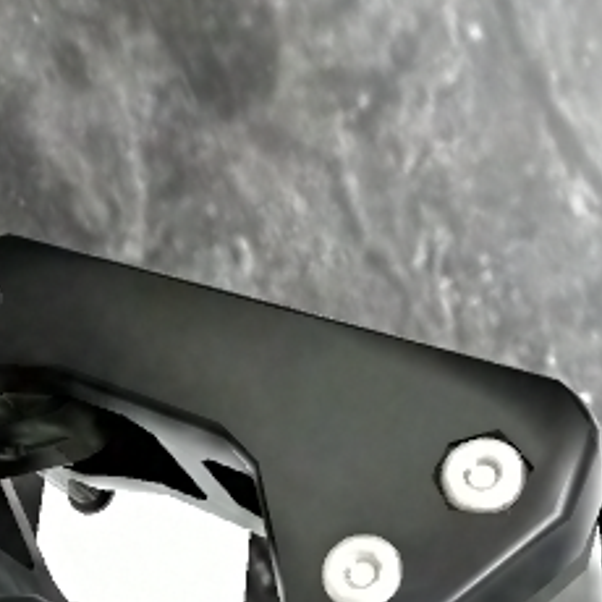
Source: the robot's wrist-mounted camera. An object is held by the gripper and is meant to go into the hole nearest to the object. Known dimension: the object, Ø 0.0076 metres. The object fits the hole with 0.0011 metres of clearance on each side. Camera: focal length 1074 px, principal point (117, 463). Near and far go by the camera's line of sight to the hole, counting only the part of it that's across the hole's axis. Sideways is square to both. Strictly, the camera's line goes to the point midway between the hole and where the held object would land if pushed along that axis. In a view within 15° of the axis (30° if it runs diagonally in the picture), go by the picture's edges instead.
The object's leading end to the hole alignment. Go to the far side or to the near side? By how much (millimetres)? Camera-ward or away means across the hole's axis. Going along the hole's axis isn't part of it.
2.4 mm to the far side
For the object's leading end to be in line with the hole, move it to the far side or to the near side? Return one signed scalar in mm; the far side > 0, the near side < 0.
2.4
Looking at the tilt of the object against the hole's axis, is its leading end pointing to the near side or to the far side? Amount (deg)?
Unclear from this view: somewhere between 13° to the near side and 27° to the far side. A closer look or another angle would help.
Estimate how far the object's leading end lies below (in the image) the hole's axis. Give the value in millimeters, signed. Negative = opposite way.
0.0
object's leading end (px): (86, 486)
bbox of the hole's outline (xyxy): [70, 466, 112, 511]
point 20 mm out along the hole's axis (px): (53, 466)
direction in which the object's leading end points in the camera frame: [0.37, 0.30, 0.88]
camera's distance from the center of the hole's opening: 23.3 cm
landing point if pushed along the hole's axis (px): (99, 493)
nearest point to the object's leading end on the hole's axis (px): (78, 481)
